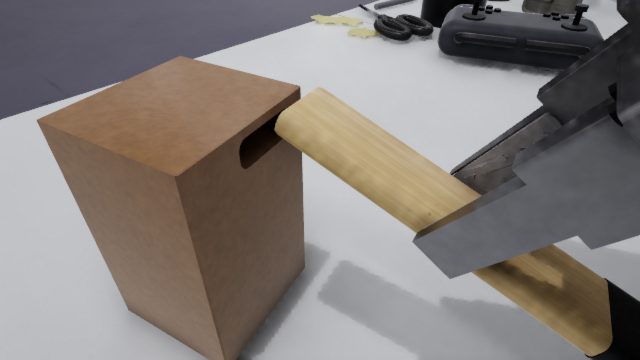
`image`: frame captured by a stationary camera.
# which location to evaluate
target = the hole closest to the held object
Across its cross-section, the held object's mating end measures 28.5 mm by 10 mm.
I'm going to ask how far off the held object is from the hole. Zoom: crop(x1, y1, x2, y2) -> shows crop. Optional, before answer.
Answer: crop(160, 0, 520, 360)
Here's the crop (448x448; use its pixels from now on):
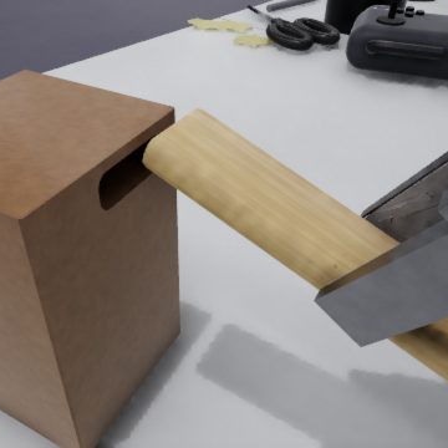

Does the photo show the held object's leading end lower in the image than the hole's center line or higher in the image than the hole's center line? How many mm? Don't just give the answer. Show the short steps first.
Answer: Leading end at (170, 133), hole at (132, 171)
Gap along the axis ≈ 7.4 mm
Pushed straight in, it lands at (148, 127)
Its miss has a component of 46.7 px toward the top of the picture
Scale that way ≈ 3.49 px/mm
Offset = 46.7 / 3.49 = 13.4 mm
Answer: Higher, 13.4 mm

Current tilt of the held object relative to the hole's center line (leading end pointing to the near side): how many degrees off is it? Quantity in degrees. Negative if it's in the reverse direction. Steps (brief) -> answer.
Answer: If it were straight, the held object would be seen about 62° from end-on
It's seen about 73° from end-on
Its rear end leans 73 - 62 = 11° to the far side, so its leading end points to the near side
Answer: 11

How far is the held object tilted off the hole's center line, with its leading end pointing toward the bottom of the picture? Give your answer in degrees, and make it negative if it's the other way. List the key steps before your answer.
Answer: Leading end at (170, 133)
50 mm back along its center line: (318, 236)
If it were straight, that would be at (344, 181)
The difference has a component of 60.2 px toward the bottom of the picture
At about 3.91 px/mm, that's 60.2 / 3.91 = 15.4 mm
Its rear end leans asin(15.4 / 50) = 18° that way, so its leading end points toward the top of the picture
Answer: -18

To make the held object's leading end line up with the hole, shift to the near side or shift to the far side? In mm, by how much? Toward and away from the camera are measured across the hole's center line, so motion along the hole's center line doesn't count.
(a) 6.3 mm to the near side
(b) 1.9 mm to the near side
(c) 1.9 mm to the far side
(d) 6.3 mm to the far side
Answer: b

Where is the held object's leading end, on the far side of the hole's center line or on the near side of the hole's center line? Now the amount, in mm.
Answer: Far side, 1.9 mm

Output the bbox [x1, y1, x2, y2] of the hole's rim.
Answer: [98, 136, 161, 209]

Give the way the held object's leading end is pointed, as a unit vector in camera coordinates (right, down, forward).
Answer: [-0.80, -0.58, 0.14]

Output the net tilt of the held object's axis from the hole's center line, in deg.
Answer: 21 degrees

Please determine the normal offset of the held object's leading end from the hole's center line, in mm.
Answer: 13.5 mm
